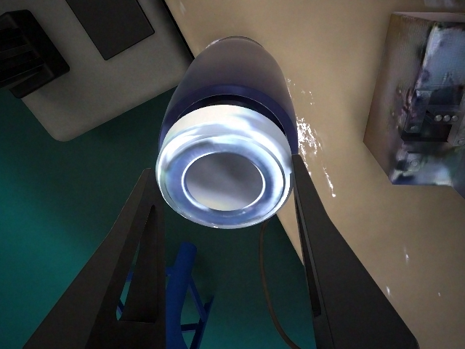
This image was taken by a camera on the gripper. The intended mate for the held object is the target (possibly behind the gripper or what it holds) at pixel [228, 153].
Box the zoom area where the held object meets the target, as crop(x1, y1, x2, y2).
crop(90, 0, 330, 240)
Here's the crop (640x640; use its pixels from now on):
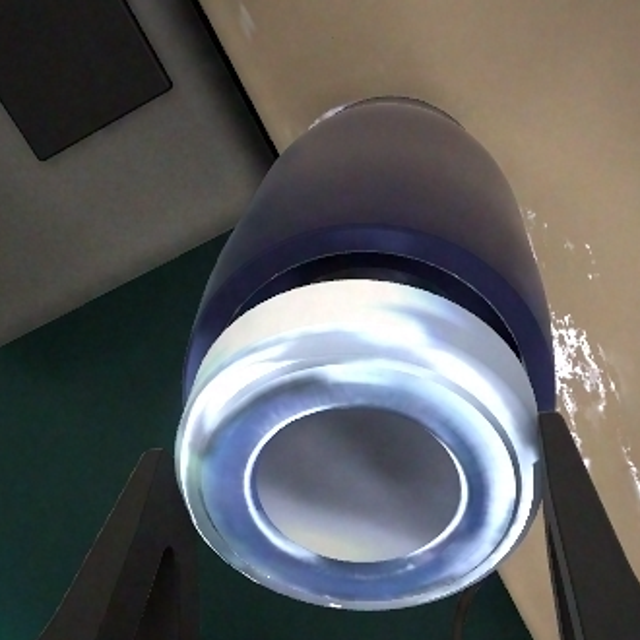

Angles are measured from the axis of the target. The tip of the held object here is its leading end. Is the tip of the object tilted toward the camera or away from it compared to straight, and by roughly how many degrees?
Toward the camera, 9.6°

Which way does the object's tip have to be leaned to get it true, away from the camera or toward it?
Away

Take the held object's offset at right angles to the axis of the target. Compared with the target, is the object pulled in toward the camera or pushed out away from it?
Pulled in

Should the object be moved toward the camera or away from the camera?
away from the camera

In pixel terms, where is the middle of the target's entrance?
[368, 410]

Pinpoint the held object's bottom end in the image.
[363, 435]

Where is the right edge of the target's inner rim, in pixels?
[528, 428]

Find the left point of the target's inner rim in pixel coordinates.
[206, 392]

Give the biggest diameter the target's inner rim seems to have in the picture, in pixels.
323 px

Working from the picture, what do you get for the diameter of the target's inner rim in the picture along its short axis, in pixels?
290 px

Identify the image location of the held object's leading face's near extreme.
[381, 281]

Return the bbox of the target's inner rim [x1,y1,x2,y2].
[206, 251, 529, 542]

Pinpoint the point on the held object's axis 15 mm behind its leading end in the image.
[357, 493]

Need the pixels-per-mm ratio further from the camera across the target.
4.7

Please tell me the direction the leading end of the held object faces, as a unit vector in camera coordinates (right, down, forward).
[0.04, -0.64, 0.77]

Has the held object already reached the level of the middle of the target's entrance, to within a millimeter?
no

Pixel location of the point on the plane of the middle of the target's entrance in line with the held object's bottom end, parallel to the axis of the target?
[368, 392]
